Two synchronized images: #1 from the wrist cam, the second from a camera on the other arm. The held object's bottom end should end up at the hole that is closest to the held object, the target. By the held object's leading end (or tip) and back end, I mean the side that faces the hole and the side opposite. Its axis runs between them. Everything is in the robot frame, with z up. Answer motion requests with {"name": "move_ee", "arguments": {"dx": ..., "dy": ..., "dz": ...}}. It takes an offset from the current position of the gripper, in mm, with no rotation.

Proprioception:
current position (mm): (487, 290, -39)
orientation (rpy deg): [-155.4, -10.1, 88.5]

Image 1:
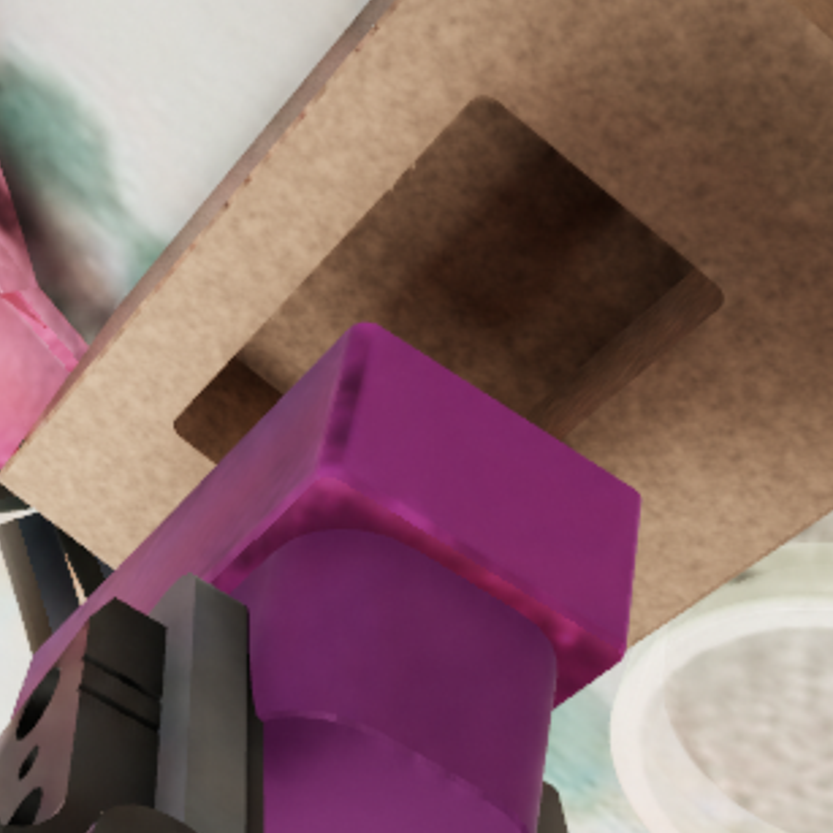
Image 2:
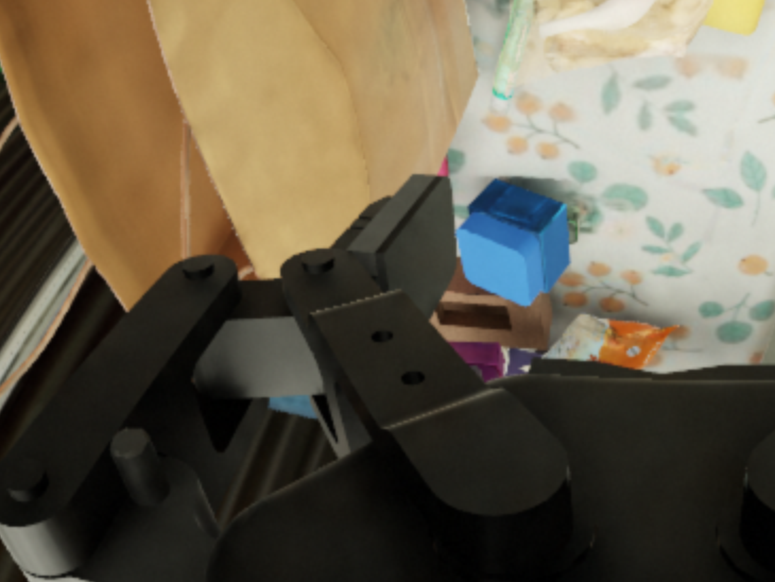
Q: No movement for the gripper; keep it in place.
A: {"name": "move_ee", "arguments": {"dx": 0, "dy": 0, "dz": 0}}
